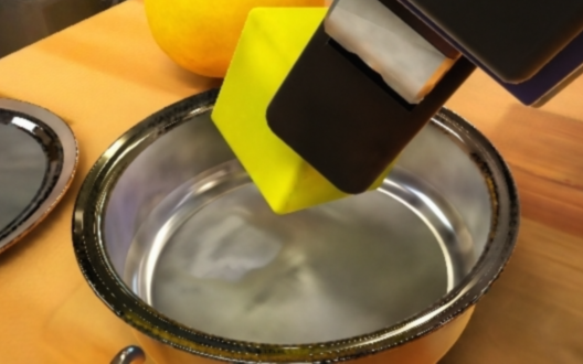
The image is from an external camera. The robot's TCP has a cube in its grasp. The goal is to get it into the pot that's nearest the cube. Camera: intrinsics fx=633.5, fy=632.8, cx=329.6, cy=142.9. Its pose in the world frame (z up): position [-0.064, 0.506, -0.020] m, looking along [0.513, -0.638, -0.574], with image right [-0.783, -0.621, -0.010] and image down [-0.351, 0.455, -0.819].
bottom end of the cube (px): [295, 155]
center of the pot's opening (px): [298, 179]
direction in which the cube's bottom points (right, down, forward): [-0.38, 0.71, 0.59]
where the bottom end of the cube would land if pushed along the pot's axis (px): [296, 190]
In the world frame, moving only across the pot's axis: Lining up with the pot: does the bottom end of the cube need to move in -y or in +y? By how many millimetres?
-y, 3 mm
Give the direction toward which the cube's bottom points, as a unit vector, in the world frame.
[0.36, 0.18, -0.92]
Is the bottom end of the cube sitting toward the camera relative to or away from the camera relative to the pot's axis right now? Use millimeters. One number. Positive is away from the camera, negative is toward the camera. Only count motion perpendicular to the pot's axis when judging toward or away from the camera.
-4
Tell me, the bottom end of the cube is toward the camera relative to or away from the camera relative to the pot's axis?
toward
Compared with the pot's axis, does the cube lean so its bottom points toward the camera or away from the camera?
away
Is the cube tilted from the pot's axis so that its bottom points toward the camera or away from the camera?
away
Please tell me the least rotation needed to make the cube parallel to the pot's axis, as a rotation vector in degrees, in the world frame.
[-11, 21, 0]
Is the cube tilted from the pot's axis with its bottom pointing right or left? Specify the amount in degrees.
left, 23°
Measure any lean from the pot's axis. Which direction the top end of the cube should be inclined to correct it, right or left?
It should be inclined to the left.
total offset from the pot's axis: 4 mm
